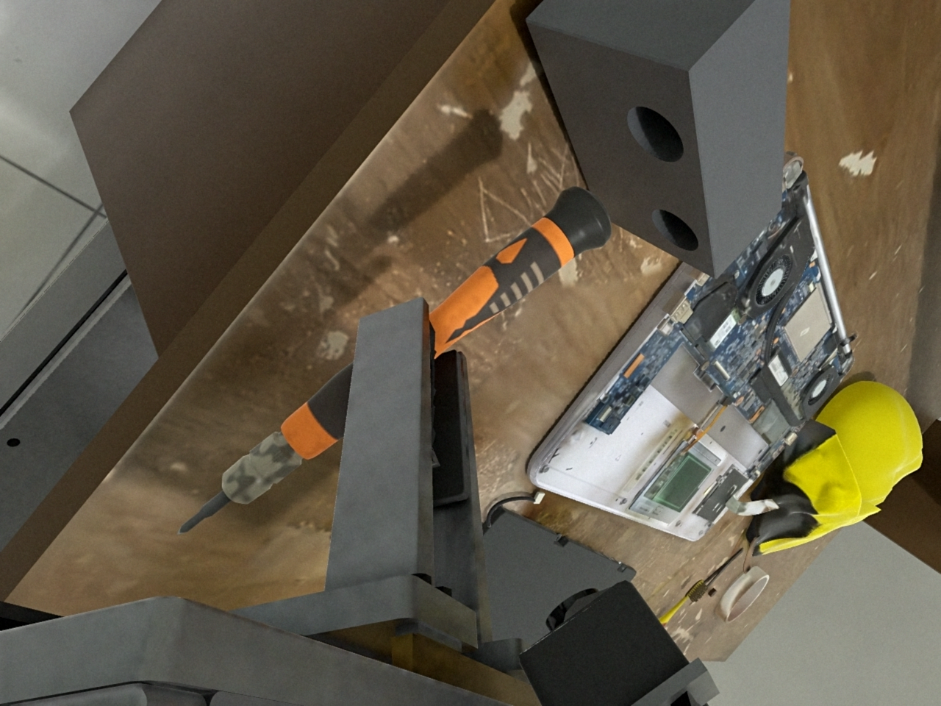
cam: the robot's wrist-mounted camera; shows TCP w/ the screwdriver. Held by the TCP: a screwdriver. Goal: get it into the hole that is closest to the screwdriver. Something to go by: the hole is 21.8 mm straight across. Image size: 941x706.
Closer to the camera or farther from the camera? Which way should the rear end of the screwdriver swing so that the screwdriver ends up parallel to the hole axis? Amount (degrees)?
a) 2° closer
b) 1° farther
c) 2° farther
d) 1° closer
c
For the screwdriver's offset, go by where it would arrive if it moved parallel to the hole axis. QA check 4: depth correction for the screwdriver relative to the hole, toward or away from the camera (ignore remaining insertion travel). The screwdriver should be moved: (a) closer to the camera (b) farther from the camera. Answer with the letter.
b
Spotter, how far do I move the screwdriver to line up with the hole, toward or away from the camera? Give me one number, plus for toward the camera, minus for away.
-6.0 mm
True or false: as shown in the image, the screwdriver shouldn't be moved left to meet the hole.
False
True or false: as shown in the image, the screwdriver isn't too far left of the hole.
True
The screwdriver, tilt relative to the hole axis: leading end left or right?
right
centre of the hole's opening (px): [654, 135]
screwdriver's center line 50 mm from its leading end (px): [468, 307]
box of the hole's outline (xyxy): [627, 106, 683, 161]
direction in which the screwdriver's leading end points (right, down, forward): [0.79, -0.62, 0.06]
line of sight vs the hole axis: 62°
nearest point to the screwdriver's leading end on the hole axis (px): [588, 205]
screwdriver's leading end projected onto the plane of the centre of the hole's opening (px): [667, 133]
